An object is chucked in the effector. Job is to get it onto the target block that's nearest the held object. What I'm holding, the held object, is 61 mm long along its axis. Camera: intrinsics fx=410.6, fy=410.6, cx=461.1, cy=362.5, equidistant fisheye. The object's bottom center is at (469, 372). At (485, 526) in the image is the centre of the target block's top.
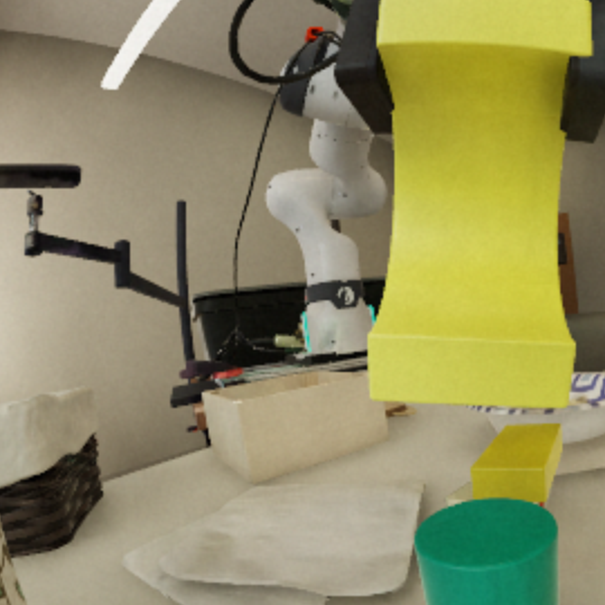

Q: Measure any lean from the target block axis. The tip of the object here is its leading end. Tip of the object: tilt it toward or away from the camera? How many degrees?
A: Toward, 12.8°
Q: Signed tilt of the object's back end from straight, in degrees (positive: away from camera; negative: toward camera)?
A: -12.8°
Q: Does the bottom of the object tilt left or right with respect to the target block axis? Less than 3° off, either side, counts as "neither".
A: Left
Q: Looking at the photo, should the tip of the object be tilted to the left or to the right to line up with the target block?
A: To the right.
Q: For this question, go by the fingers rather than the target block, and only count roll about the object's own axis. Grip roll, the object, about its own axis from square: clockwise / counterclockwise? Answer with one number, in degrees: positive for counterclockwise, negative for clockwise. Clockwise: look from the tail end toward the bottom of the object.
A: 7.3
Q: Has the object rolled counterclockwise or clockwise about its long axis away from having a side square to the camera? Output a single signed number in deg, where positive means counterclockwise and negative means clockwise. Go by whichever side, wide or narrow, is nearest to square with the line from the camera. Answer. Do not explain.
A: 0.9
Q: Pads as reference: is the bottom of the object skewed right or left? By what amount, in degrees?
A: 1.4° right
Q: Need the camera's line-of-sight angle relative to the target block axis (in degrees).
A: 61.0
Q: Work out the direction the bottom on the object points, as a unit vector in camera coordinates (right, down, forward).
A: [-0.04, 0.95, 0.32]
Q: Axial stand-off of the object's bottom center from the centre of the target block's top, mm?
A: 30.7 mm
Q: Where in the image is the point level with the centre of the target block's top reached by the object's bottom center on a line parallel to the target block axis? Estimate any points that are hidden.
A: (485, 527)
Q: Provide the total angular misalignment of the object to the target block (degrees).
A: 15.2
